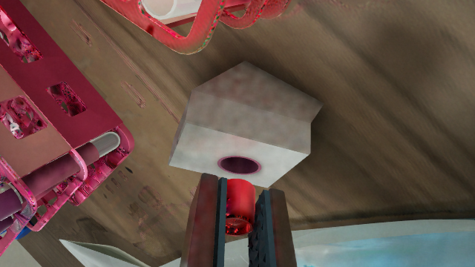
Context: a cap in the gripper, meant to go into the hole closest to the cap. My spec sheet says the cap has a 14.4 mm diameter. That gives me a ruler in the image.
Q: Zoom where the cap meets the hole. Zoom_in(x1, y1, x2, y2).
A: zoom_in(180, 110, 320, 250)
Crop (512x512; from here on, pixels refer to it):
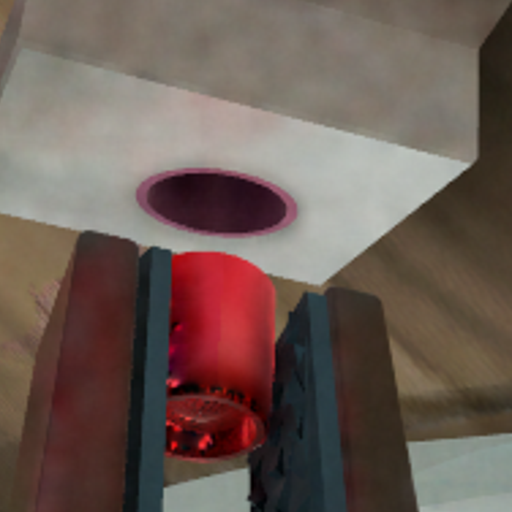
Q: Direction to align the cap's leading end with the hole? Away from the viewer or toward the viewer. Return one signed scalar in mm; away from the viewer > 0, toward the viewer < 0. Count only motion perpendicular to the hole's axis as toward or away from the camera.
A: 7.4
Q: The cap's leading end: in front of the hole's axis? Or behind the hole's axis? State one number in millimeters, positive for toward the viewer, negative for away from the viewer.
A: 7.4
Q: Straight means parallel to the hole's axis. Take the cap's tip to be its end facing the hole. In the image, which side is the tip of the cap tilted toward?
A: Left
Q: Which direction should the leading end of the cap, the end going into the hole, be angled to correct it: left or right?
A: right
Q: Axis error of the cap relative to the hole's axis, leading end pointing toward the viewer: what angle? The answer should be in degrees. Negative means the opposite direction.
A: -15
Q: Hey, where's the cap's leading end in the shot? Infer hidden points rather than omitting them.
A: (207, 290)
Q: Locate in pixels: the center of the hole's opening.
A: (216, 204)
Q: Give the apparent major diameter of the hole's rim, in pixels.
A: 141 px
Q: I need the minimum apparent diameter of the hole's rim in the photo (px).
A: 58 px
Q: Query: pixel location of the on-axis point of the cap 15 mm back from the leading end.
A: (199, 417)
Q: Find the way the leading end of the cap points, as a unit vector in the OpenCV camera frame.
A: [0.05, -0.71, 0.70]
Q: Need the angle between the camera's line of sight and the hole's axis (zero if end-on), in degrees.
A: 66 degrees
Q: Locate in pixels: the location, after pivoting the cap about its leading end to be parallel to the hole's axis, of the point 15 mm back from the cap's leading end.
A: (190, 431)
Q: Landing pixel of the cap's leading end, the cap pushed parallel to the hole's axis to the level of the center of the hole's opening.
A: (220, 177)
